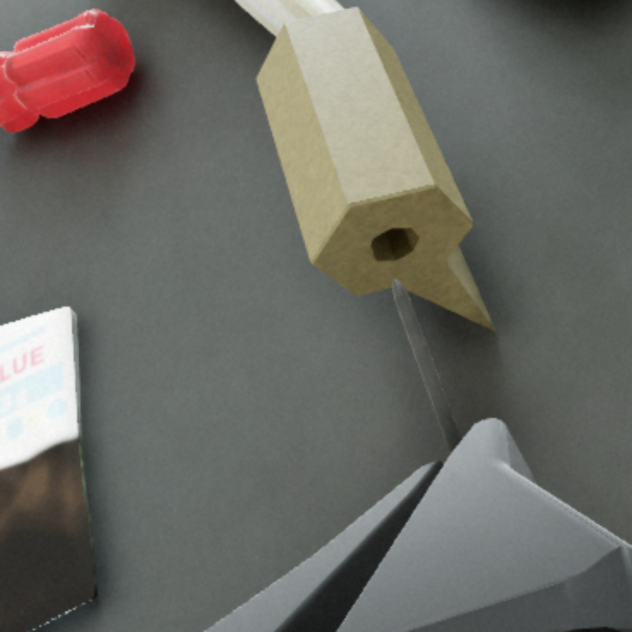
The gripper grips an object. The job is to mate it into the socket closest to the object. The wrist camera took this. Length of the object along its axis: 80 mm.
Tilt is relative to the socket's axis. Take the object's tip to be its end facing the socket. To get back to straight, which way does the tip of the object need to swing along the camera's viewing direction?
Away from the camera

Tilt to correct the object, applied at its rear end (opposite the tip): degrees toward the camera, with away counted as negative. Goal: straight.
14°

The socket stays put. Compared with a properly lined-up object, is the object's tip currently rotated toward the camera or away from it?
The tip is rotated 14° toward the camera.

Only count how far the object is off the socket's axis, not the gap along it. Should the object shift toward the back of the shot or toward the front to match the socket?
Toward the back

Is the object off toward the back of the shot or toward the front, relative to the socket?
Toward the front

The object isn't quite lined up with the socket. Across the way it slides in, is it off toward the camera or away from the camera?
toward

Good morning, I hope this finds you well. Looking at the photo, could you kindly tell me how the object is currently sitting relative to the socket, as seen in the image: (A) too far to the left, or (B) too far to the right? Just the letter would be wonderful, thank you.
A
